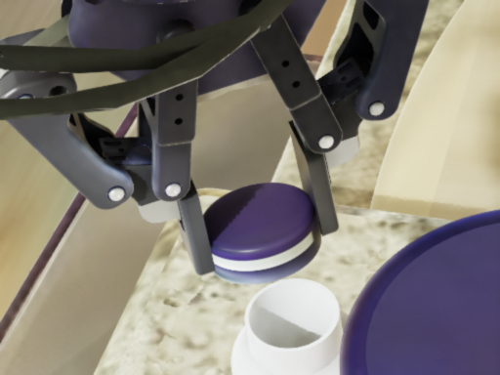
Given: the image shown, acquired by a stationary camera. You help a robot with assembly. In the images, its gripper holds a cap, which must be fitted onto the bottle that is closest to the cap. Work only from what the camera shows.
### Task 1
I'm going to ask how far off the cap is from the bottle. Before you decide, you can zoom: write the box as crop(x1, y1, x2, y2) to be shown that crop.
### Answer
crop(190, 150, 410, 370)
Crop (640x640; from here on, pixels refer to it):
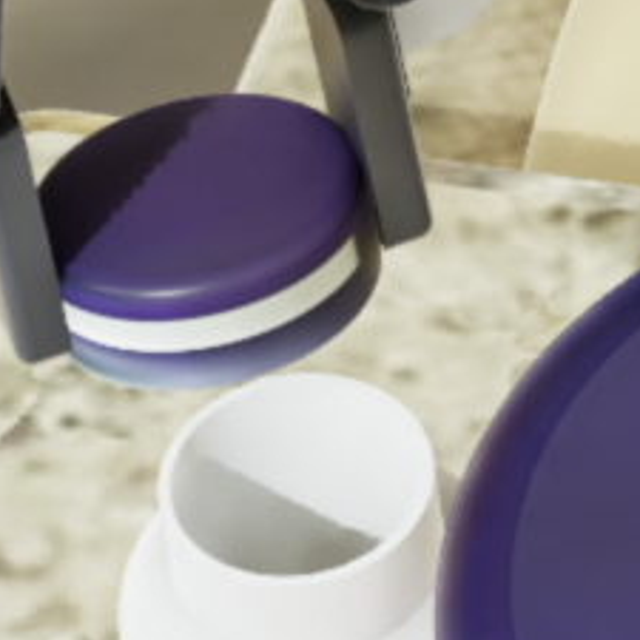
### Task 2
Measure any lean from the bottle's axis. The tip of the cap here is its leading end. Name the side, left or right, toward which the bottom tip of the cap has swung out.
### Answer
right
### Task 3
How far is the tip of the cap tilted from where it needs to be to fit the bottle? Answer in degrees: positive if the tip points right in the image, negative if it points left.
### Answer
+3°
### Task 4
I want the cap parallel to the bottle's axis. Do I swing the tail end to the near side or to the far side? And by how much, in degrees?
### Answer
11° to the near side
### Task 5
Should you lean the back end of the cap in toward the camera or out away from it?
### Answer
toward
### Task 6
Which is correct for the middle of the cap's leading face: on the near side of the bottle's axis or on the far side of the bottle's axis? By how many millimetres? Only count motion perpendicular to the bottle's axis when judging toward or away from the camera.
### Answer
2.6 mm to the far side
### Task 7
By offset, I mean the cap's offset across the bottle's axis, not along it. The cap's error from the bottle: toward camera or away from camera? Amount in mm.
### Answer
Away from camera, 2.6 mm.
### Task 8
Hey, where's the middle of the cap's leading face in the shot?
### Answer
(215, 287)
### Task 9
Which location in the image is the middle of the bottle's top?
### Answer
(295, 477)
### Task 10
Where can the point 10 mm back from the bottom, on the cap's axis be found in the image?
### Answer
(198, 218)
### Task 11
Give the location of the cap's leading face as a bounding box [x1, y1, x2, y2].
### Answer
[50, 187, 381, 393]
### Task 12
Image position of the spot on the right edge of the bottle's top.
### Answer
(433, 452)
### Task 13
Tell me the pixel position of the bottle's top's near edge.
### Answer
(314, 584)
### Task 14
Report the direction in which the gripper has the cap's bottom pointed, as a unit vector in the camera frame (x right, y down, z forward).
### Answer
[0.20, 0.82, 0.54]
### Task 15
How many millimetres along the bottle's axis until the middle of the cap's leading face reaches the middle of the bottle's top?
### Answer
32.9 mm
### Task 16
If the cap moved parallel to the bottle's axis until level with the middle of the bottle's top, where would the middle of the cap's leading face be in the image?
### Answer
(249, 468)
